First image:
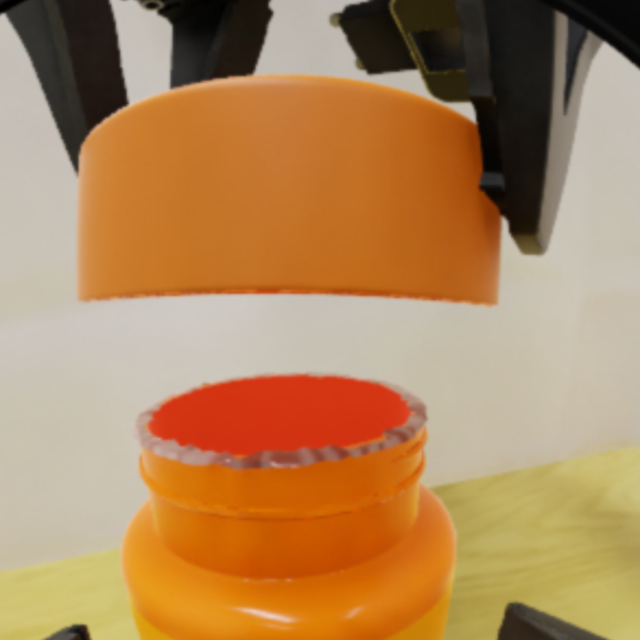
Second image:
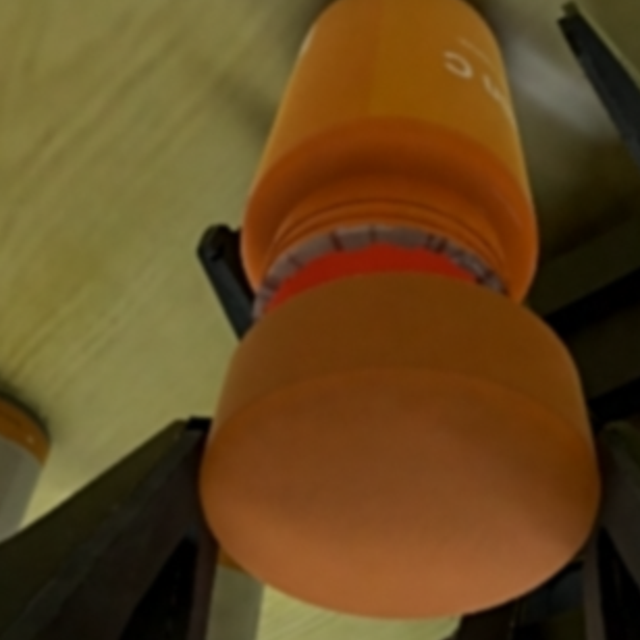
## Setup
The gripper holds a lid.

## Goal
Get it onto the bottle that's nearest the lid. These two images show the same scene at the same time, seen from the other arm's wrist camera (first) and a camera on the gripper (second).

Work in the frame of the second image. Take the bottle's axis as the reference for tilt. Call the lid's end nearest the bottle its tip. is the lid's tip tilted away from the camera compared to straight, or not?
yes
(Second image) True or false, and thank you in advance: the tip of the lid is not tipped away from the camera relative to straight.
False
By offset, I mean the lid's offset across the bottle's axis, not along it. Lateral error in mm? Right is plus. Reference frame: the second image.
3 mm
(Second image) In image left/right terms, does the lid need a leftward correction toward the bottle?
Yes
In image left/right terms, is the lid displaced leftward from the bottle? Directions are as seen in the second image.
No
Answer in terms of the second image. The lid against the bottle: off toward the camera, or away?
away
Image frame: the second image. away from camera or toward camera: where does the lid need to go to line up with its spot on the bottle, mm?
toward camera, 2 mm
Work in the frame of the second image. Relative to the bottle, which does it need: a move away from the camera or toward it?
toward
